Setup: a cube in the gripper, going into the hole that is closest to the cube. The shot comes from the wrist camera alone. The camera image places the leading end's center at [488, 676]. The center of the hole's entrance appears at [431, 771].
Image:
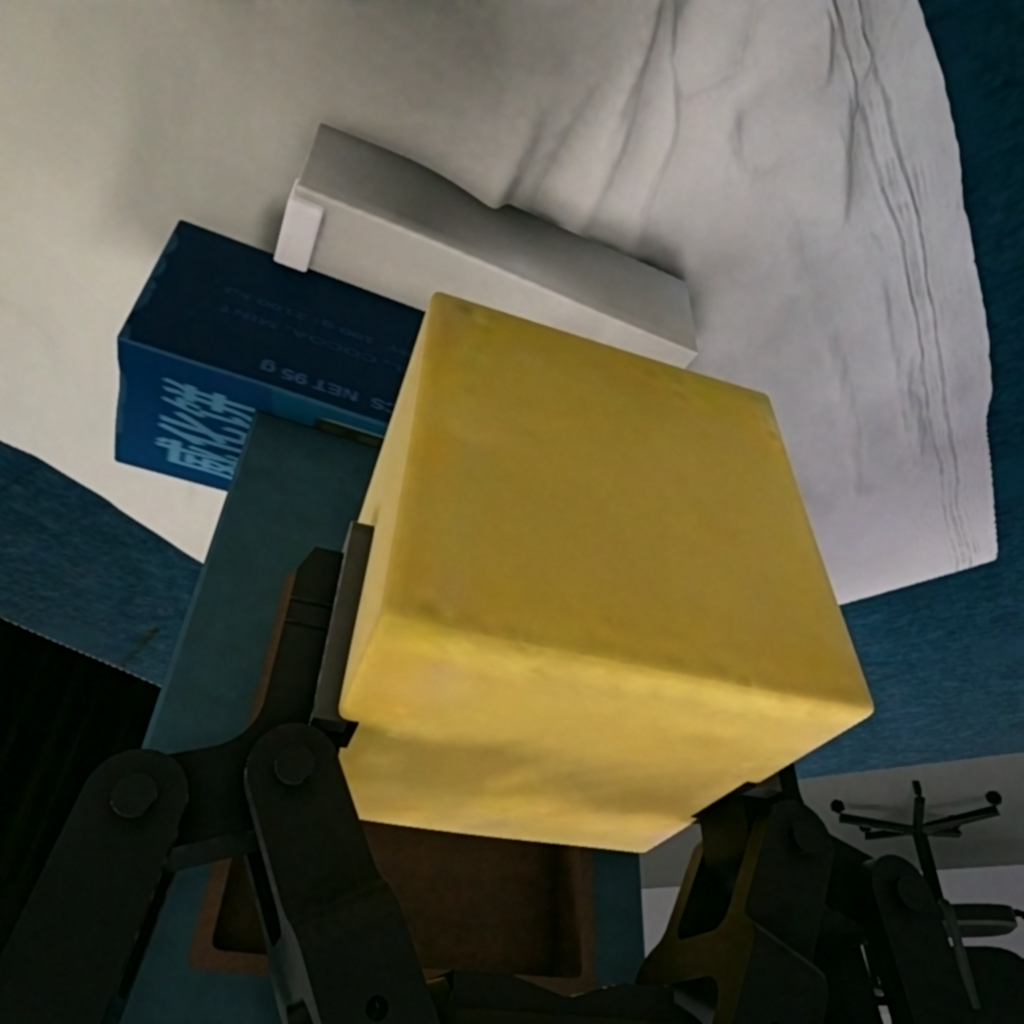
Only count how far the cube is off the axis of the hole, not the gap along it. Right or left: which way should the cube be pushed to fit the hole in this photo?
It should be pushed to the left.

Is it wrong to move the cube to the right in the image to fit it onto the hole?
Yes

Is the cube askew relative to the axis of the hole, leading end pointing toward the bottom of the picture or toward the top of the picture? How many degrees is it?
Down, 6°

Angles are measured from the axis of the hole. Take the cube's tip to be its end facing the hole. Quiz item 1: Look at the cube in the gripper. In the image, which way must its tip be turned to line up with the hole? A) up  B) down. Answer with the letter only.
A

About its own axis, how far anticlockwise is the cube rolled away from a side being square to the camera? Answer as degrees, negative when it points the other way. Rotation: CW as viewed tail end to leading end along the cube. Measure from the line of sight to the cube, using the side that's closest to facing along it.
28

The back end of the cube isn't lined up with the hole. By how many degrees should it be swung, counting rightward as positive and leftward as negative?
+5°

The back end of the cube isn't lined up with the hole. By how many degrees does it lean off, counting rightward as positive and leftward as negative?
-5°

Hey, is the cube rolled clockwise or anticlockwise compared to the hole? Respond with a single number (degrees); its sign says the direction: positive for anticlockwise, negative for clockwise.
0

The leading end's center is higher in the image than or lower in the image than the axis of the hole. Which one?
Higher

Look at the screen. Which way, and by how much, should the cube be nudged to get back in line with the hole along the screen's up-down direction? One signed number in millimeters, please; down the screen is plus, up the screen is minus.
+17.7 mm
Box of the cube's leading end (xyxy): [300, 524, 645, 858]
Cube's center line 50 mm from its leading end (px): [575, 546]
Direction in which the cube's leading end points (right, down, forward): [-0.33, 0.62, 0.71]
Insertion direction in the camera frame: [-0.42, 0.53, 0.74]
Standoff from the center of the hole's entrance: 16.0 mm
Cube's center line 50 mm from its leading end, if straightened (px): [600, 574]
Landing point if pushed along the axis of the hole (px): [462, 700]
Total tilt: 8°
